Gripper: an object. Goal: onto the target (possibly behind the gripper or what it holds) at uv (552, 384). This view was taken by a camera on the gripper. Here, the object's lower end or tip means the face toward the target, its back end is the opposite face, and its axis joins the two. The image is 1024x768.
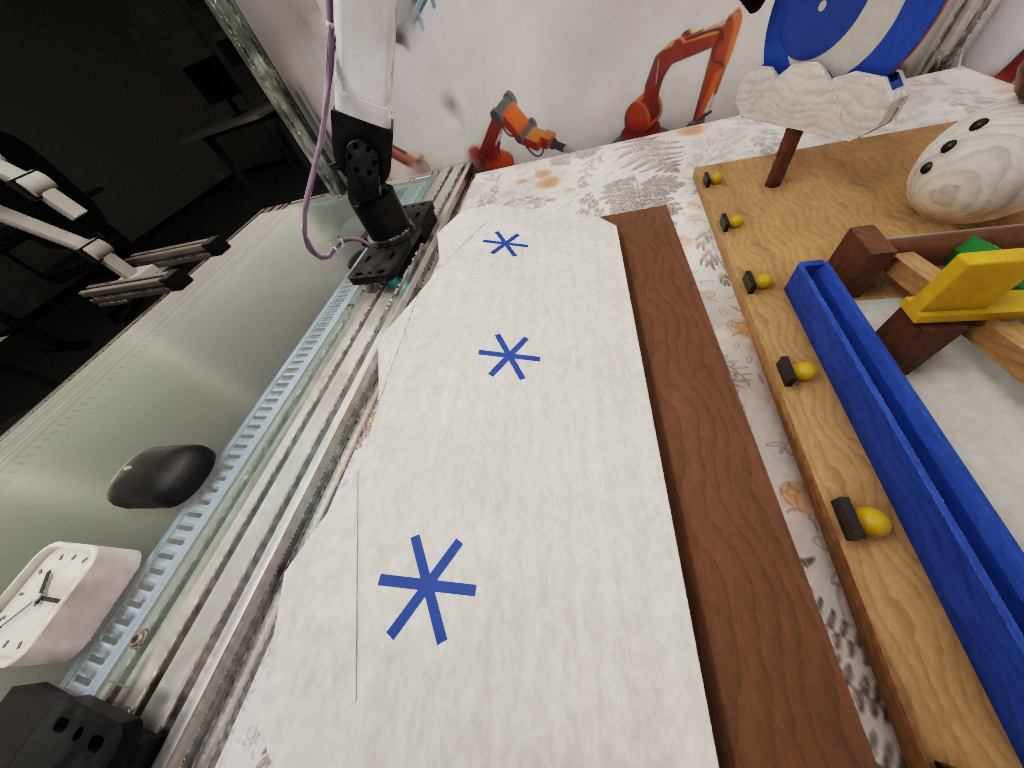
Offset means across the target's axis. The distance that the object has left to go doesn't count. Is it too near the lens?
No
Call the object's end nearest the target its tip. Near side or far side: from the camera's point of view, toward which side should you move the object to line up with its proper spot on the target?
Near side
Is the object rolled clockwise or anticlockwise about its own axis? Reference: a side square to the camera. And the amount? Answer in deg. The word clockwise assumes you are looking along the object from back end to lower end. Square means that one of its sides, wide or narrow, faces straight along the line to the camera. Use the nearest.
clockwise, 1°
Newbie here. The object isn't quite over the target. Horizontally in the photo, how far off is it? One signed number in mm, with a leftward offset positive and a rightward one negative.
+17.4 mm
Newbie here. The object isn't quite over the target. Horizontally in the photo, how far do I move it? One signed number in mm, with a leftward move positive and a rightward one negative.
-17.4 mm
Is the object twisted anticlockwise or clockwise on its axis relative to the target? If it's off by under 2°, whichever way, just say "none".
none
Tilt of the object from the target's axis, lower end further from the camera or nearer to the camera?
further
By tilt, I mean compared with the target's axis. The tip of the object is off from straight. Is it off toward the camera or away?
away
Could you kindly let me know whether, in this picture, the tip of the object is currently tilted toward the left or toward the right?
The tip is tilted toward the left.
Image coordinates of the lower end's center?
(510, 362)
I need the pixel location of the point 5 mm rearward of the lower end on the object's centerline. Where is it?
(511, 355)
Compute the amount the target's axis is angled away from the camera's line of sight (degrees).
35°
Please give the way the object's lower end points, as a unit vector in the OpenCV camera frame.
[-0.07, 0.56, 0.82]
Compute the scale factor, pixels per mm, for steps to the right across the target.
1.9
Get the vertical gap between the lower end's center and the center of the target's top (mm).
22.7 mm
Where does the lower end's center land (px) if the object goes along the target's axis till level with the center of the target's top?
(520, 387)
